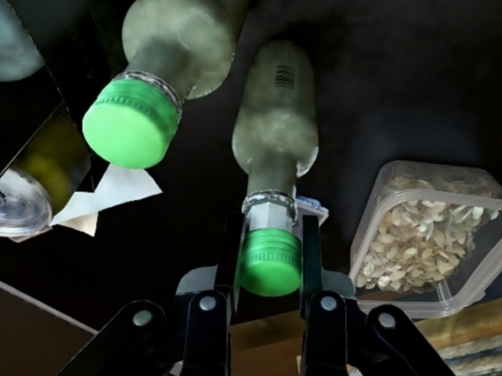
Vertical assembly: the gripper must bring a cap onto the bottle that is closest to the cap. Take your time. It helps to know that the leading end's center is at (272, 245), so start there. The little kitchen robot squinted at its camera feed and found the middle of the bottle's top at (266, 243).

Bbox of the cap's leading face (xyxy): [241, 225, 302, 263]
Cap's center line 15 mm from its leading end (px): (271, 276)
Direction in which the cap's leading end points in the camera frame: [-0.01, -0.69, 0.72]
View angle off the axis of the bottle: 52.4°
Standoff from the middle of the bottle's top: 1 mm
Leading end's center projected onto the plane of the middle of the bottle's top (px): (272, 243)
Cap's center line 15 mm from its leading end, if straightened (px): (270, 276)

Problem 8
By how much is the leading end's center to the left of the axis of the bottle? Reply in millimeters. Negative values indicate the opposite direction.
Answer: -2

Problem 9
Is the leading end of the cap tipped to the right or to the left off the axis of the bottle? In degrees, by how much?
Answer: Left, 0.9°

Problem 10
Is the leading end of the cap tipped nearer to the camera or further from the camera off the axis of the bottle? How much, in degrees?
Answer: Further, 0.2°
